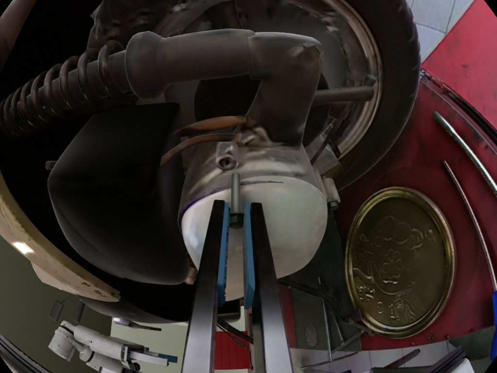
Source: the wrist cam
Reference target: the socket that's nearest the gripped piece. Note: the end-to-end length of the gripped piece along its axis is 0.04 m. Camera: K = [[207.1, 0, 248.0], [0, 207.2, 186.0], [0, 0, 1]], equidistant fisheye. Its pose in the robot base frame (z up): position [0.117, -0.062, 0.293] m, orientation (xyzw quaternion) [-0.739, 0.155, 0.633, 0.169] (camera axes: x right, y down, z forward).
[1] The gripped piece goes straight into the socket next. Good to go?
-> Not yet. Move the gripped piece 6.8 mm to the left and 4.0 mm toward the viewer. Then slide it straight in.
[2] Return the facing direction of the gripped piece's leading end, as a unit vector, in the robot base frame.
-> [-0.23, 0.97, -0.01]
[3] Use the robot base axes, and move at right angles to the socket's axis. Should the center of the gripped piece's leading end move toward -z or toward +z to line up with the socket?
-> +z
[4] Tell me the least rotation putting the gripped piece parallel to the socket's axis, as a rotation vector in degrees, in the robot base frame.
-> [0, 0, 0]
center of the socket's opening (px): (226, 163)
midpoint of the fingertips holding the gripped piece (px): (236, 215)
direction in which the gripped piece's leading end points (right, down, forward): [-0.04, -0.77, 0.64]
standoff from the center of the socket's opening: 6.9 mm
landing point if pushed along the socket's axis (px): (235, 167)
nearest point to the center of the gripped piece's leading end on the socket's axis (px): (225, 170)
